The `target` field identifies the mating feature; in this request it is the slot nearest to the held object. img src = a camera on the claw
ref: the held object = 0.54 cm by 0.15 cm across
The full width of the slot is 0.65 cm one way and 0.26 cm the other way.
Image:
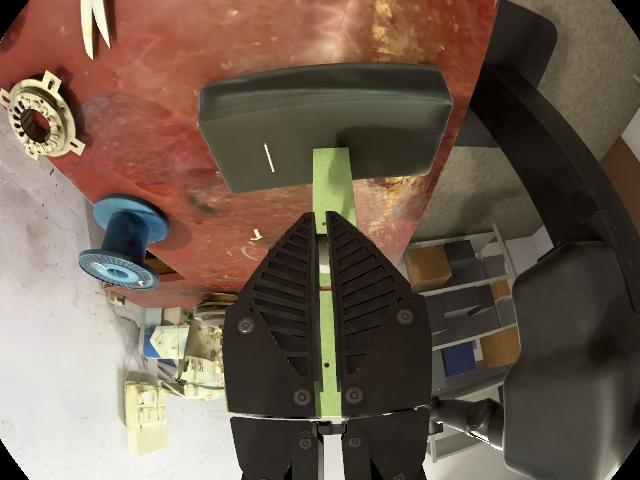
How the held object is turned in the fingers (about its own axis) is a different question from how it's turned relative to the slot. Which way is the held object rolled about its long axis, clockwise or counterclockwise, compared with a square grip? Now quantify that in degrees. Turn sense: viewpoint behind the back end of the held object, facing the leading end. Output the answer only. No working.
Clockwise, 5°

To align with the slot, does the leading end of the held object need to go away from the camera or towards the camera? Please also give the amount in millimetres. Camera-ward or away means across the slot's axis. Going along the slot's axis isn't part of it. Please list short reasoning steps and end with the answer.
Leading end at [325, 272], slot at [325, 288]
Gap along the axis ≈ 12.2 mm
Pushed straight in, it lands at [326, 279]
Its miss has a component of 8.7 px away from the camera
Scale that way ≈ 1.62 px/mm
Offset = 8.7 / 1.62 = 5.4 mm
Answer: Towards, 5.4 mm

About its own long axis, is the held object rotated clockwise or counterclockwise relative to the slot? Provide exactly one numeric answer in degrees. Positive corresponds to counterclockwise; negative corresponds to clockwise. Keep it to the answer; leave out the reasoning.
-3

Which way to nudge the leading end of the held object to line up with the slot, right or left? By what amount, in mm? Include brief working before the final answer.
Leading end at [325, 272], slot at [325, 288]
Gap along the axis ≈ 12.2 mm
Pushed straight in, it lands at [326, 279]
Its miss has a component of 2.3 px right
Scale that way ≈ 1.72 px/mm
Offset = 2.3 / 1.72 = 1.3 mm
Answer: Left, 1.3 mm

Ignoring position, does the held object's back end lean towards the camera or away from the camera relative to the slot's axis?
Away
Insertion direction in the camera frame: [0.06, 0.48, 0.88]
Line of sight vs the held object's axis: 27°
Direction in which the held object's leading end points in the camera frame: [0.06, 0.55, 0.83]
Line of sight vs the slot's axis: 18°
